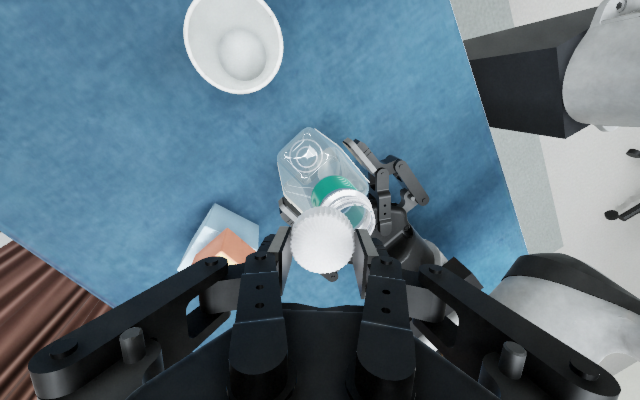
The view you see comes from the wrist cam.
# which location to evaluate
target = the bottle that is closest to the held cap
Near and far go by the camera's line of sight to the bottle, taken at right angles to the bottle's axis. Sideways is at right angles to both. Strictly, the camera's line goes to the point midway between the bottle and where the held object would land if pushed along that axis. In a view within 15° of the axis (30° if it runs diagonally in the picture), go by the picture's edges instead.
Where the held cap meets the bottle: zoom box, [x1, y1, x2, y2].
[230, 130, 410, 310]
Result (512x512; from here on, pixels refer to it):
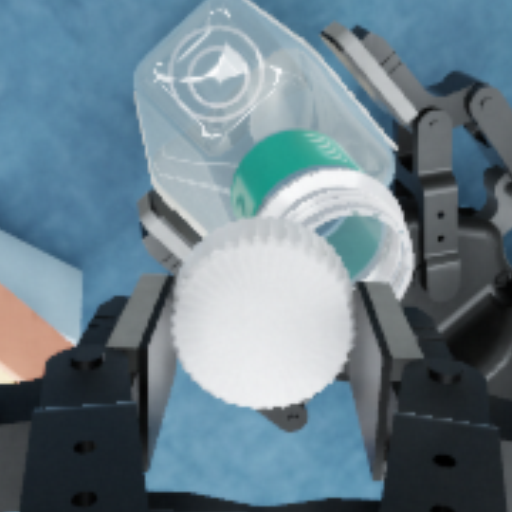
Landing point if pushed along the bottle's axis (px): [257, 285]
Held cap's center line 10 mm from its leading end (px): [262, 319]
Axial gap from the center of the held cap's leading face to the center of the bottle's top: 6.0 mm
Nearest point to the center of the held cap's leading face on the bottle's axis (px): [356, 284]
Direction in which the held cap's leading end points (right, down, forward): [0.02, -0.27, 0.96]
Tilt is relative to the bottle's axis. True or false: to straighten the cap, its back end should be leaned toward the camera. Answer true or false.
false
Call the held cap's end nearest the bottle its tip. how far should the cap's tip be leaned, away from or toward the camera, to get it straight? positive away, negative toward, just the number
-11.0°
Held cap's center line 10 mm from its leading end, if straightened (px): [273, 323]
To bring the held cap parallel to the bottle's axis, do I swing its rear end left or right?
Right
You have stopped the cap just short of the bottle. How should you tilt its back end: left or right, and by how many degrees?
Right, 7.9°
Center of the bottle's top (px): [348, 272]
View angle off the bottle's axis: 32.7 degrees
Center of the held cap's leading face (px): [263, 298]
